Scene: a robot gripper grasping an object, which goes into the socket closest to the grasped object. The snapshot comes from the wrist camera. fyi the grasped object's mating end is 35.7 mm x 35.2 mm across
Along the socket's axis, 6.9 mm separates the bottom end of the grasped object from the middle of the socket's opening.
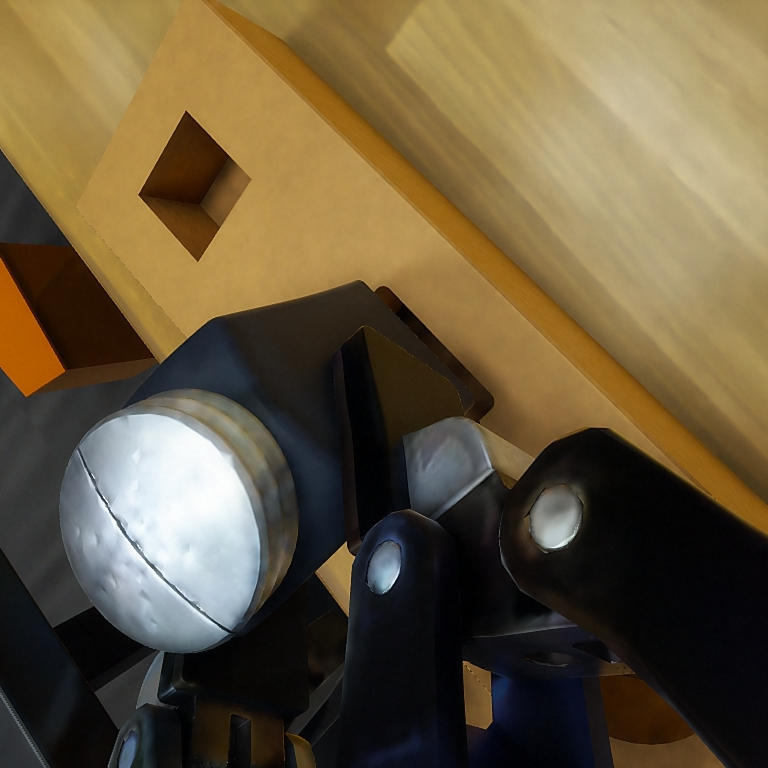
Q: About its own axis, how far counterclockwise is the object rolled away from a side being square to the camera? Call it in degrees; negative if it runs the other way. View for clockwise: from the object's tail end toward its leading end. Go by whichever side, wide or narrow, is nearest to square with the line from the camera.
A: 11.3
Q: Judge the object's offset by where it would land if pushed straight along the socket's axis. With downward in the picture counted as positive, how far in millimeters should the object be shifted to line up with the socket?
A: +2.6 mm
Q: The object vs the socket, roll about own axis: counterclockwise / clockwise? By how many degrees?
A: clockwise, 1.9 deg
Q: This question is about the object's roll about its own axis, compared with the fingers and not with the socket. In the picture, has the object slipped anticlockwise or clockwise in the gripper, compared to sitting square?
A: anticlockwise
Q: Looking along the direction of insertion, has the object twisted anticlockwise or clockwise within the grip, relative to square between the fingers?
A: anticlockwise
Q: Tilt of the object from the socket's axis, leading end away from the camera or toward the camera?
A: away
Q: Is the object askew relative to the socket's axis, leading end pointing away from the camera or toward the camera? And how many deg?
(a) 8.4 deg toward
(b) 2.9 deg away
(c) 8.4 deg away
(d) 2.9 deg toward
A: b
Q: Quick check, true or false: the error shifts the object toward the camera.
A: False
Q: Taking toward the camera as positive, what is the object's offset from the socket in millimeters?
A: -0.8 mm
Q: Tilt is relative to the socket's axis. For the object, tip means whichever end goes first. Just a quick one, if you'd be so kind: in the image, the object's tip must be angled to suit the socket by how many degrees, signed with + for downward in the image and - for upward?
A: +6.8°
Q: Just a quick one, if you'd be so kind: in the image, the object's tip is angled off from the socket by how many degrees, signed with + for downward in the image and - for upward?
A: -6.8°
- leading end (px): [364, 393]
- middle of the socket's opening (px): [385, 398]
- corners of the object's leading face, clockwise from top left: [358, 274], [480, 398], [370, 501], [262, 388]
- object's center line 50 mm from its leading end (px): [231, 482]
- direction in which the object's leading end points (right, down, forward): [0.35, -0.24, 0.91]
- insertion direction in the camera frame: [0.43, -0.14, 0.89]
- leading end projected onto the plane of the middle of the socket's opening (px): [378, 388]
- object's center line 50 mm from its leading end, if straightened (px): [203, 447]
